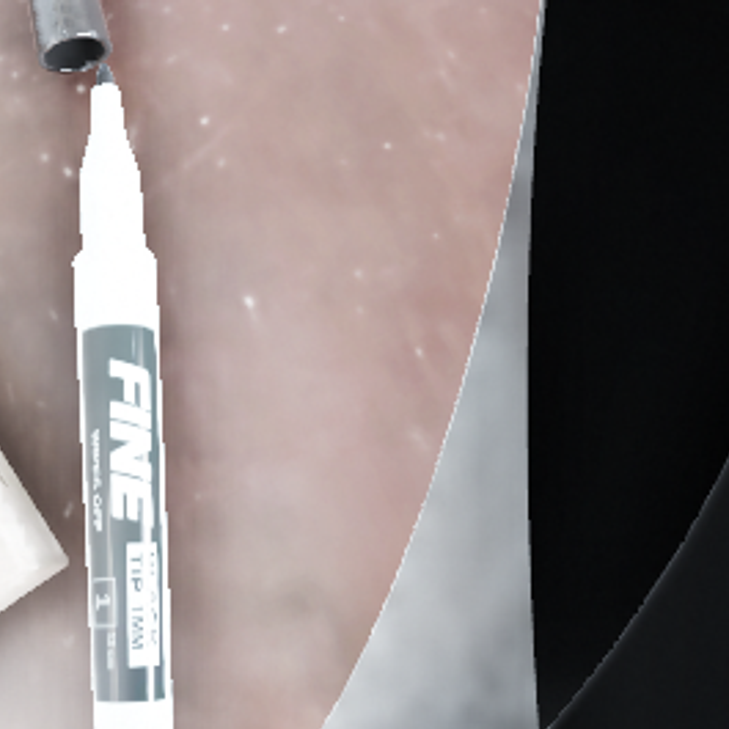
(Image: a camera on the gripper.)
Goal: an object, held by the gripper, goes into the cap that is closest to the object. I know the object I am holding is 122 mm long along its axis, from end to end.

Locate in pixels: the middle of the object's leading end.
(103, 63)

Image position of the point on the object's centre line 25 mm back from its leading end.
(111, 205)

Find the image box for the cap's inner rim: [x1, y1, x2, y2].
[44, 39, 105, 70]

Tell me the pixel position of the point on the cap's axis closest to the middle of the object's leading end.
(77, 67)

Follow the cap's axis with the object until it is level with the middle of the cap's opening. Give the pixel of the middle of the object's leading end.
(101, 51)

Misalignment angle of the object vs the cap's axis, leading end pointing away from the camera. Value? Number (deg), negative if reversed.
4

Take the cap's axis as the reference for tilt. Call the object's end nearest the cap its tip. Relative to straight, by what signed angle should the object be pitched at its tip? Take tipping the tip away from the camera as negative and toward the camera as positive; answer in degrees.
+4°

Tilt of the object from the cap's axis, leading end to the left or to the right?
right

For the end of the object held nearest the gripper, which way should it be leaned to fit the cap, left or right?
right
